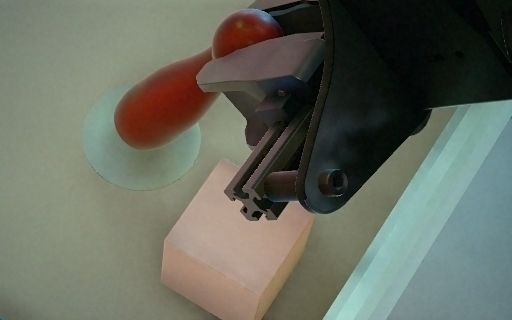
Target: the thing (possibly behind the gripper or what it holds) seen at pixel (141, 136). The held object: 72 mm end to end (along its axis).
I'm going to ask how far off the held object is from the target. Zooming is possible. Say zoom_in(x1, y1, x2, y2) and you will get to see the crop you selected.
zoom_in(20, 10, 250, 240)
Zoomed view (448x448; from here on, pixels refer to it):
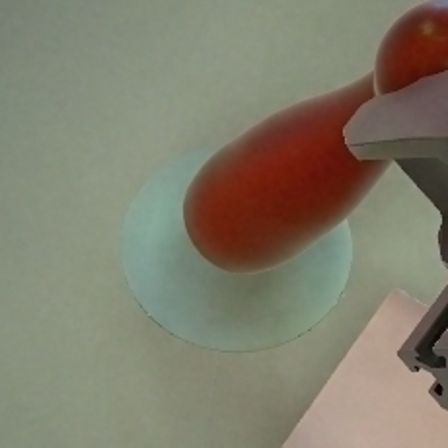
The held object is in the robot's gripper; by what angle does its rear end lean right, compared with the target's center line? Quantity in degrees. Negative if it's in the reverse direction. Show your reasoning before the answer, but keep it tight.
Bottom at (234, 220)
50 mm back along its center line: (398, 101)
If it were straight, that would be at (242, 42)
The difference has a component of 159.0 px right
At about 7.73 px/mm, that's 159.0 / 7.73 = 20.6 mm
Its rear end leans asin(20.6 / 50) = 24° that way, so its bottom points left
Answer: 24
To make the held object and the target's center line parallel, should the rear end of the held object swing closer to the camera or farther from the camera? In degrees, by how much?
farther, 6°
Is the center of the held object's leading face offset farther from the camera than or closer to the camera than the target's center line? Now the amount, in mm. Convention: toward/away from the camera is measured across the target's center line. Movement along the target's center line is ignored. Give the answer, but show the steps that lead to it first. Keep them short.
Bottom at (234, 220), target at (237, 245)
Gap along the axis ≈ 8.0 mm
Pushed straight on, it lands at (233, 245)
Its miss has a component of 0.4 px farther from the camera
Scale that way ≈ 6.07 px/mm
Offset = 0.4 / 6.07 = 0.1 mm
Answer: farther, 0.1 mm
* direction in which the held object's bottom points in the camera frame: [-0.49, 0.29, 0.82]
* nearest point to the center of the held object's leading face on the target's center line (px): (238, 220)
